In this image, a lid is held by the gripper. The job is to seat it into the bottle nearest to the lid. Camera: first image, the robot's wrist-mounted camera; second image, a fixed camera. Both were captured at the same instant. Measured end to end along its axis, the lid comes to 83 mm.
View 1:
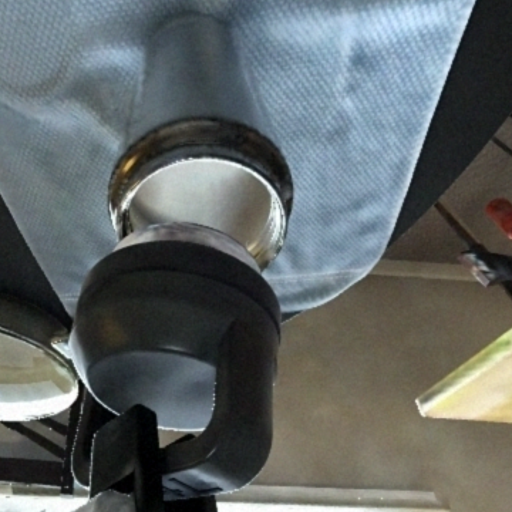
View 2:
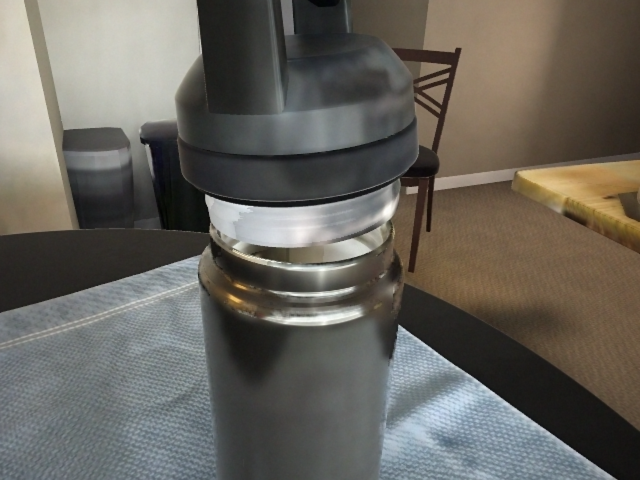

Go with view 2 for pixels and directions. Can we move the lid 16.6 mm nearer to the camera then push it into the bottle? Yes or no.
No. That move goes the wrong way. Swing the lid's rear end 6° to the right and 2° further from the camera, pivoting on its leading end. Move the lid 16.6 mm further from the camera. Then slide it straight in.
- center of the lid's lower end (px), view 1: (183, 286)
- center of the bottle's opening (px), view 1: (200, 237)
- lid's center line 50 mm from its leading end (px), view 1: (167, 389)
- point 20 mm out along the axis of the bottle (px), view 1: (202, 269)
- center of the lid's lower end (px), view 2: (304, 201)
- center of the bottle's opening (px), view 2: (302, 220)
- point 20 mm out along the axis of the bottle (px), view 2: (303, 173)
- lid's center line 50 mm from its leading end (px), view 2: (291, 54)
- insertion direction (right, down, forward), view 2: [-0.04, 0.90, 0.44]
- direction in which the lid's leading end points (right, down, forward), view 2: [0.06, 0.87, 0.48]
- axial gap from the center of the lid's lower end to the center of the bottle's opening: 15.0 mm
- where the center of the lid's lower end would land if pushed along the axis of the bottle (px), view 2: (303, 238)
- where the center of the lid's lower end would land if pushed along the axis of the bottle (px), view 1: (183, 262)
